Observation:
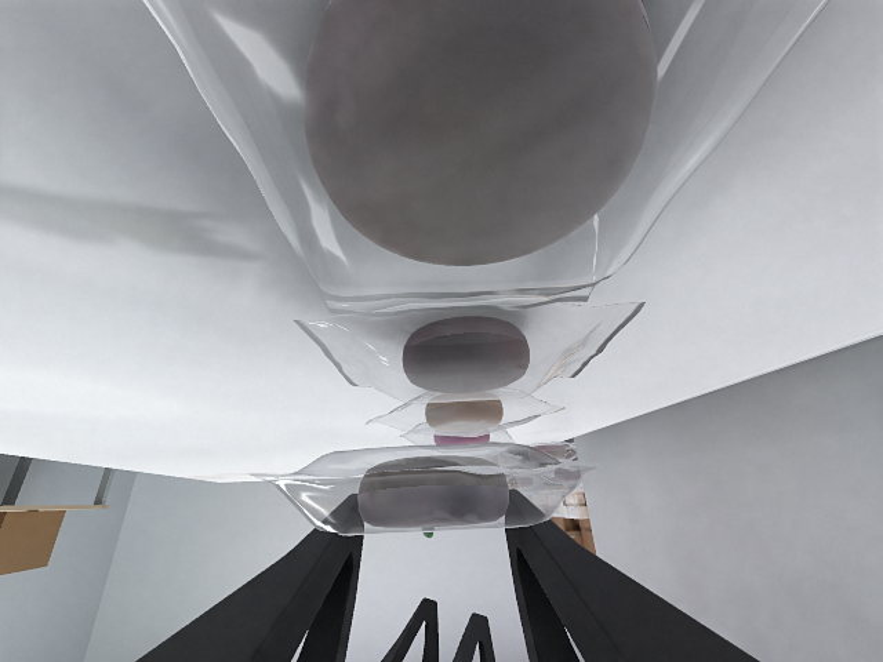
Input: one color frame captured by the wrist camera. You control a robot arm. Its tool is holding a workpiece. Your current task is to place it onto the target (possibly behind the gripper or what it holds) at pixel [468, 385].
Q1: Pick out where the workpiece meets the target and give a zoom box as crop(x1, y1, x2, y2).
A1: crop(180, 220, 610, 650)
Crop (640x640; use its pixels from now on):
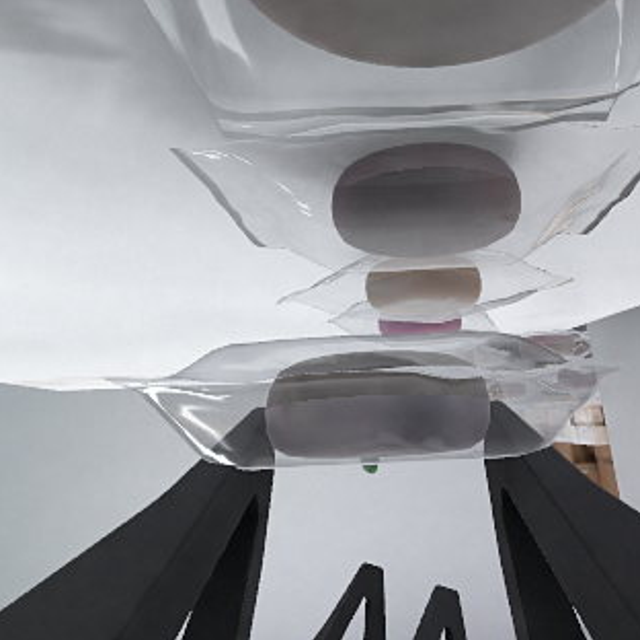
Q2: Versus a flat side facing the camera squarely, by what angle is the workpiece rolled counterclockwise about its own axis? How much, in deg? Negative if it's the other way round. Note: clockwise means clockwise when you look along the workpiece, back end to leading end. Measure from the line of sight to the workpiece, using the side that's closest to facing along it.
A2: 1.6
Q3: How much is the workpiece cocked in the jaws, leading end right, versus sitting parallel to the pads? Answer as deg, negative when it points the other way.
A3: -0.6
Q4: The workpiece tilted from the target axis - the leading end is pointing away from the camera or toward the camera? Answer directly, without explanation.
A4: away
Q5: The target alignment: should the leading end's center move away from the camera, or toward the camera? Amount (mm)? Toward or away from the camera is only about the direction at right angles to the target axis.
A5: away, 1 mm
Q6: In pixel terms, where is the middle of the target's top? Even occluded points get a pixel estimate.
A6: (429, 246)
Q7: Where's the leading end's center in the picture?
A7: (376, 357)
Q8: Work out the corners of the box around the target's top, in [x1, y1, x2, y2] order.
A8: [297, 198, 573, 278]
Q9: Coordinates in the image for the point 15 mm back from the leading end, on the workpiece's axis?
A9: (378, 442)
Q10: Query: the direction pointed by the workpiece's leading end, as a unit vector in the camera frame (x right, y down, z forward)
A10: [-0.04, -0.87, 0.48]
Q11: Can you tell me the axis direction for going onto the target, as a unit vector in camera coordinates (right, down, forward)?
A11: [-0.04, -0.91, 0.42]
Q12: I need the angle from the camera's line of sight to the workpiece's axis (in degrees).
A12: 80.4°
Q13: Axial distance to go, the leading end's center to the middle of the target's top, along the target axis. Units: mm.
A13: 22 mm
